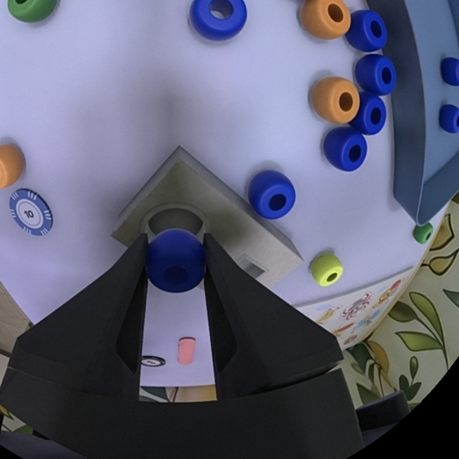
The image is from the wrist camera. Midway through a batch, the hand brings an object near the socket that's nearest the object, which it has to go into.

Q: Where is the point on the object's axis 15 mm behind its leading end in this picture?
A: (175, 266)
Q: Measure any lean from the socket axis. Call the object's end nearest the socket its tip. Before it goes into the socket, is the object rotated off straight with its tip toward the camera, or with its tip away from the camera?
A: It's rotated with its tip away from the camera.
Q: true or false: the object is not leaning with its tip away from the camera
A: false
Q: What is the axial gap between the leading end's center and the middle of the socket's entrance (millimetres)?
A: 12.4
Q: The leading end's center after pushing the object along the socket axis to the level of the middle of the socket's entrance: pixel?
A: (175, 233)
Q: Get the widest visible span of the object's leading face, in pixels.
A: 49
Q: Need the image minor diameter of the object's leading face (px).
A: 39
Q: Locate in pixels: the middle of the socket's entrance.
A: (175, 233)
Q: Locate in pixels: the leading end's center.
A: (175, 248)
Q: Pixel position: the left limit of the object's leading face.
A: (151, 247)
